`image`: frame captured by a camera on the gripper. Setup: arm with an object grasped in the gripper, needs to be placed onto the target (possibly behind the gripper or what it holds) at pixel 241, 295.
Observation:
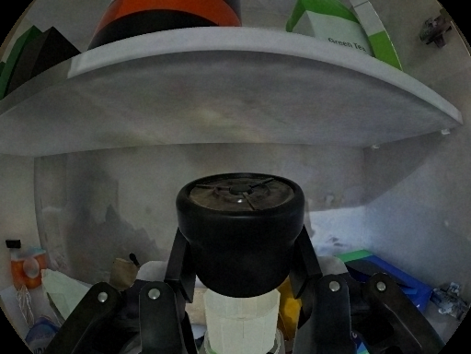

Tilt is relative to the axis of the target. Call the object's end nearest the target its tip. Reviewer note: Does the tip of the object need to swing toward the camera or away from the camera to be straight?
The tip needs to swing 16° toward the camera.
